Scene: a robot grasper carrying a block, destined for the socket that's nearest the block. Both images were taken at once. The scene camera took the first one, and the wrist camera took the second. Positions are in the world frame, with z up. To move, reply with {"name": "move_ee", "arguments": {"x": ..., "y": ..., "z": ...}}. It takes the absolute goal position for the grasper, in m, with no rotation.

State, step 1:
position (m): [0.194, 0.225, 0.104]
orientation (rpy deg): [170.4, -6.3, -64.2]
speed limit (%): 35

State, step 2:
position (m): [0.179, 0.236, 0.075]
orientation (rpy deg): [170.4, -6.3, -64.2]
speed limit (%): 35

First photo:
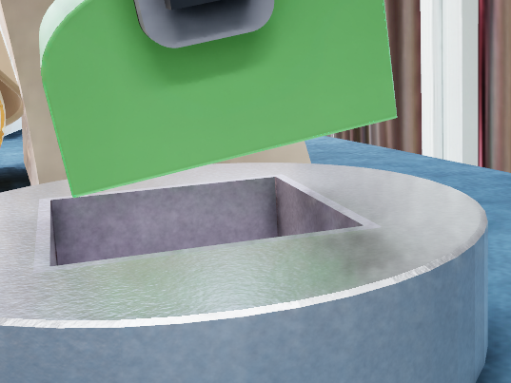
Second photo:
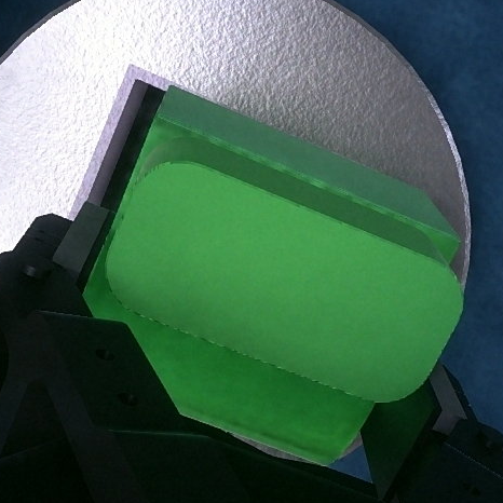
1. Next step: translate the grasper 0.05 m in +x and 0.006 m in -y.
{"name": "move_ee", "arguments": {"x": 0.229, "y": 0.230, "z": 0.075}}
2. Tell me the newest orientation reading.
[170.4, -6.3, -64.2]
